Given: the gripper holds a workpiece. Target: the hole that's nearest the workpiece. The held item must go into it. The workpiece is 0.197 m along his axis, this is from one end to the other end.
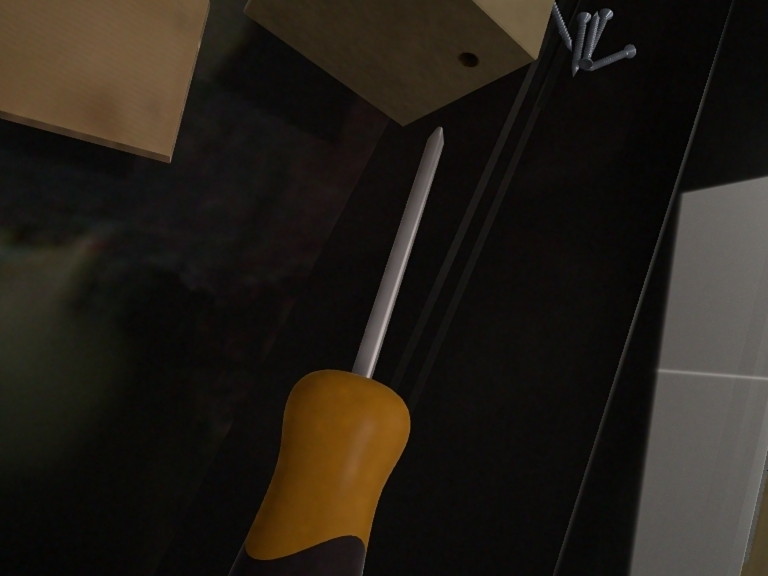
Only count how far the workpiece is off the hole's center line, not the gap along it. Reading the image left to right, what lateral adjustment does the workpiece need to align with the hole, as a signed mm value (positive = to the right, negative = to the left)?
+1.6 mm
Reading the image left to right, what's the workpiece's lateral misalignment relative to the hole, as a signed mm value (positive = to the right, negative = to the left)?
-1.6 mm
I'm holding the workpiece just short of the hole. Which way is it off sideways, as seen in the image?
Left.
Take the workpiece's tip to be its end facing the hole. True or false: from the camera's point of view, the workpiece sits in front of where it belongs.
False
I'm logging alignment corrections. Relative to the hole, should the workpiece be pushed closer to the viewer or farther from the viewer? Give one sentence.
It should be pushed closer to the viewer.
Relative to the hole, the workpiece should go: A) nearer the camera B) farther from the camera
A
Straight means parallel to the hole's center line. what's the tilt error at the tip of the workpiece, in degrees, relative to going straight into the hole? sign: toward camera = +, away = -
-13.2°
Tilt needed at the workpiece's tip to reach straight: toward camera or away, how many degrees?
Toward, 13.2°
